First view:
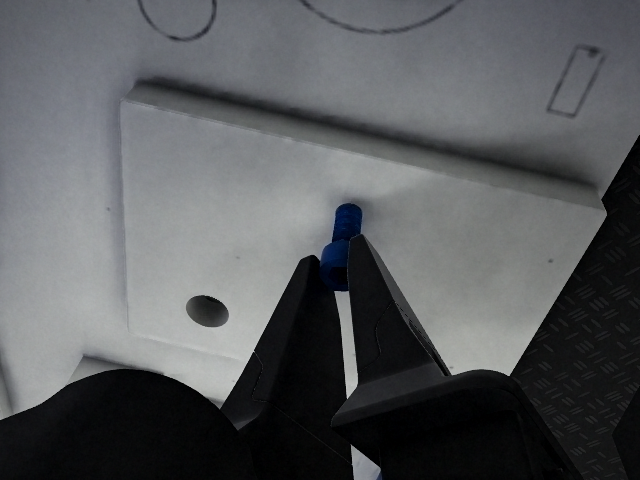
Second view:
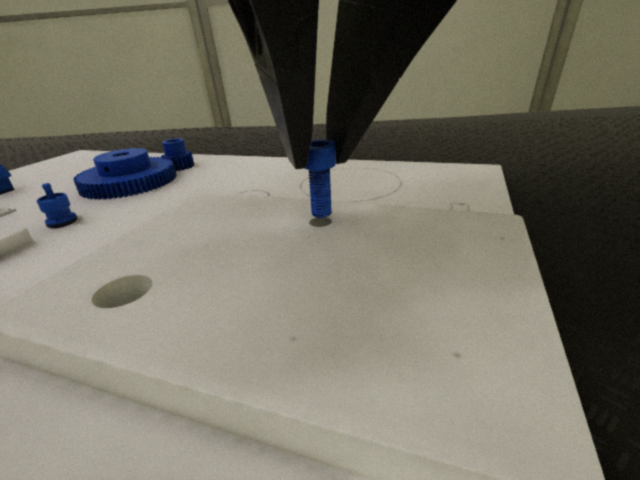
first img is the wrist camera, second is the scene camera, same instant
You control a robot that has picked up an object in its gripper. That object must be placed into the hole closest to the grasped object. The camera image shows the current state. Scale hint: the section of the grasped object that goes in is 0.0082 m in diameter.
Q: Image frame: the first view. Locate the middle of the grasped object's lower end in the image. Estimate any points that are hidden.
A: (349, 213)

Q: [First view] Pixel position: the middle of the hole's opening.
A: (349, 215)

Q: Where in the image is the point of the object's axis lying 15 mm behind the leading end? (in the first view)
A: (345, 244)

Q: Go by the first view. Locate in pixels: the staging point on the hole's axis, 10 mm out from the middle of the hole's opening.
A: (346, 233)

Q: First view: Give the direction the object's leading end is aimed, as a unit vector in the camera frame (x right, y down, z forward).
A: [0.12, -0.65, 0.75]

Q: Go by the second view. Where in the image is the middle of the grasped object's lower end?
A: (321, 212)

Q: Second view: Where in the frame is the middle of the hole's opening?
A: (320, 221)

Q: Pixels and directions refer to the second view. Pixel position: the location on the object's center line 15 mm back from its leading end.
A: (319, 178)

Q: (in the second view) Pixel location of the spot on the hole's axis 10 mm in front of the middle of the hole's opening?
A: (318, 198)

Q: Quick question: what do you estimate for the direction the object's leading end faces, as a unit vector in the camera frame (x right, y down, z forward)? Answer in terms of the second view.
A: [0.05, 0.85, 0.52]

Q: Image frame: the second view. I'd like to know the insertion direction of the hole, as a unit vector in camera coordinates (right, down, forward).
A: [0.06, 0.88, 0.47]

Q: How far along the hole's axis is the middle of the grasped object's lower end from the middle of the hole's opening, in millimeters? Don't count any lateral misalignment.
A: 2.7 mm

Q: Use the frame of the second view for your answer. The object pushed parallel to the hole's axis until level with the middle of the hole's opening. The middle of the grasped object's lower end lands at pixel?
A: (321, 219)

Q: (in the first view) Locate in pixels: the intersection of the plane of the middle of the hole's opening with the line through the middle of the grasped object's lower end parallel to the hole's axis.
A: (350, 209)

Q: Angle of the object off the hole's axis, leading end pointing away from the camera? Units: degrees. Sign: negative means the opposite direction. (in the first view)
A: -3

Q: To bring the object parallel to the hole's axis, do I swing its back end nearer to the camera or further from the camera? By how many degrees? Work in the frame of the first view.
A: 3° nearer

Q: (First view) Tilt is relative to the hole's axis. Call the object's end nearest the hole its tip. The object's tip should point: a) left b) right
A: b

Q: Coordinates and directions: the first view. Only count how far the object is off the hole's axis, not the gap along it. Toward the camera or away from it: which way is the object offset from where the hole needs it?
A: Toward

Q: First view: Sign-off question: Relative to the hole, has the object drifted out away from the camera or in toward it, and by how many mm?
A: In toward the camera, 2.5 mm
